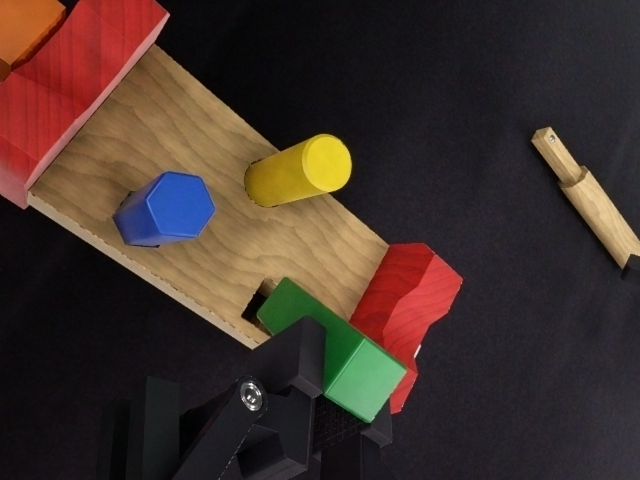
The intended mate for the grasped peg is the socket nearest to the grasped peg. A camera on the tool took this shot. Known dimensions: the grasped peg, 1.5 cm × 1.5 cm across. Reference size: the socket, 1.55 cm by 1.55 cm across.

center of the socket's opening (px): (271, 308)
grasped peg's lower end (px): (287, 307)
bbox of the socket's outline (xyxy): [240, 276, 299, 340]
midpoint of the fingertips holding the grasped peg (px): (320, 364)
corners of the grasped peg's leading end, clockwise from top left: (284, 274), (319, 300), (290, 339), (253, 314)
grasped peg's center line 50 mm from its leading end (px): (360, 374)
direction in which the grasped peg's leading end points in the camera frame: [-0.38, -0.18, 0.91]
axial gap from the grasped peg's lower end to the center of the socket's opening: 15.9 mm
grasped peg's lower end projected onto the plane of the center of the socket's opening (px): (266, 303)
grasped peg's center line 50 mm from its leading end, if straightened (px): (385, 323)
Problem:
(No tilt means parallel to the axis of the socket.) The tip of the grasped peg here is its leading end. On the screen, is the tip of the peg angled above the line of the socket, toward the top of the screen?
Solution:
Yes
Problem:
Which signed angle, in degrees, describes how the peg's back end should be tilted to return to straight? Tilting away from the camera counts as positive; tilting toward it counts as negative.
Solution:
+4.3°
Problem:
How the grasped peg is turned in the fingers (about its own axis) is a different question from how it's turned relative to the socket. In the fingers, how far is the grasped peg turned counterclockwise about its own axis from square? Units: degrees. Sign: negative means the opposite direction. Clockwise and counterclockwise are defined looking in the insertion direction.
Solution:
1.9
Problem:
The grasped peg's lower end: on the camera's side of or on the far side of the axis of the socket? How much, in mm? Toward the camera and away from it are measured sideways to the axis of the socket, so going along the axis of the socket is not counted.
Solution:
camera's side, 2.1 mm
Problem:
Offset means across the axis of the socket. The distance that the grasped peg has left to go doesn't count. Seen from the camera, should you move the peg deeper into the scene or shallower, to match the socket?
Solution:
Deeper
